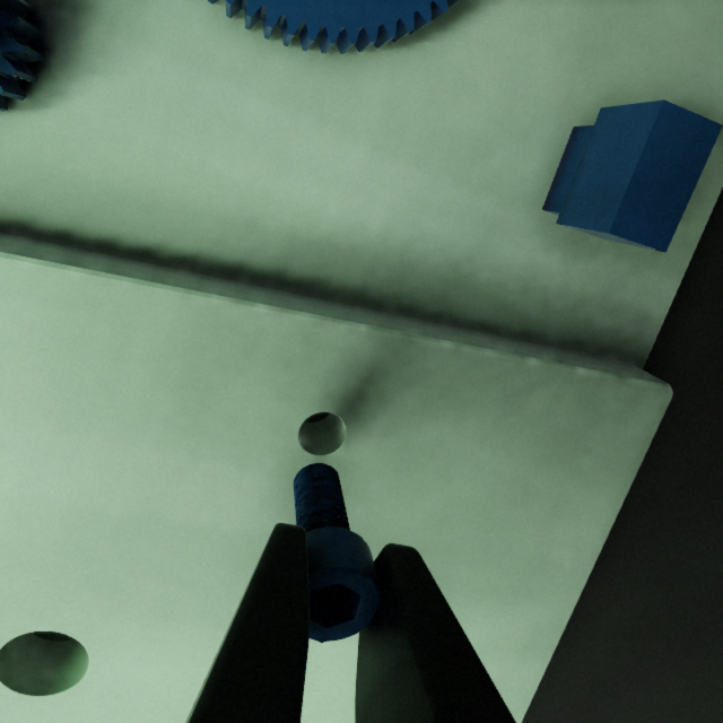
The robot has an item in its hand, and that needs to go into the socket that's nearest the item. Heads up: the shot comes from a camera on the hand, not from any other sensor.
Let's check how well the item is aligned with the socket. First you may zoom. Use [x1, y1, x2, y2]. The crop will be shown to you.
[170, 380, 480, 690]
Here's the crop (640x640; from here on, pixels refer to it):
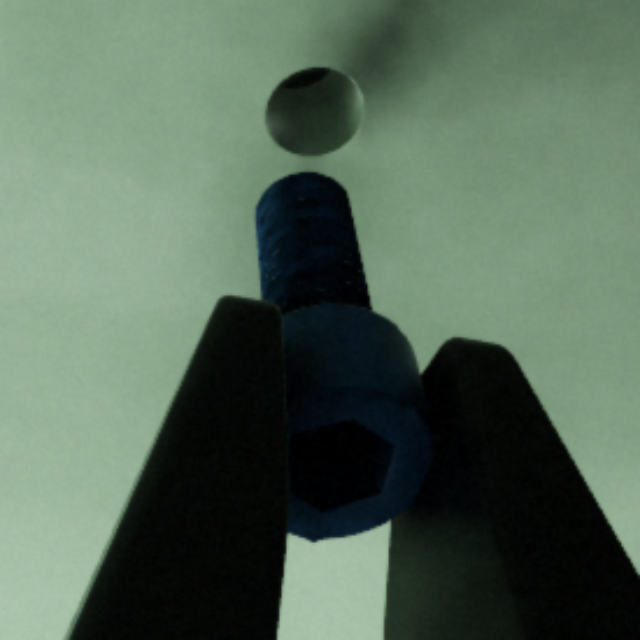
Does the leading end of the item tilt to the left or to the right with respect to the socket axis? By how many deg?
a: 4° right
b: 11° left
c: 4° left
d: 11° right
a
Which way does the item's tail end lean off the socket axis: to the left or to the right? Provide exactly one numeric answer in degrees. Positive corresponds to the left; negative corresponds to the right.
4
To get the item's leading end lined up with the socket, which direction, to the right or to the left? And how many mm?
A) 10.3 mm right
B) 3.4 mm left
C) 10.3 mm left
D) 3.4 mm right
D
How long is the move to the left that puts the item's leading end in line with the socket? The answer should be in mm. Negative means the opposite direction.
-3.4
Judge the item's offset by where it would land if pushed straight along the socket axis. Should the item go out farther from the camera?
No
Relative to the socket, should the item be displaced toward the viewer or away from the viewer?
Toward the viewer
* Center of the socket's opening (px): (315, 112)
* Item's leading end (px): (302, 208)
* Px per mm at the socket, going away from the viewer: 9.5
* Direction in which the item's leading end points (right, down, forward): [-0.15, -0.37, 0.92]
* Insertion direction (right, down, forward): [-0.21, -0.35, 0.91]
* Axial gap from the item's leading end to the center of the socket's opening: 9.8 mm
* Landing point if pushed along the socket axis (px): (288, 151)
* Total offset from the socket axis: 4.6 mm
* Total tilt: 4°
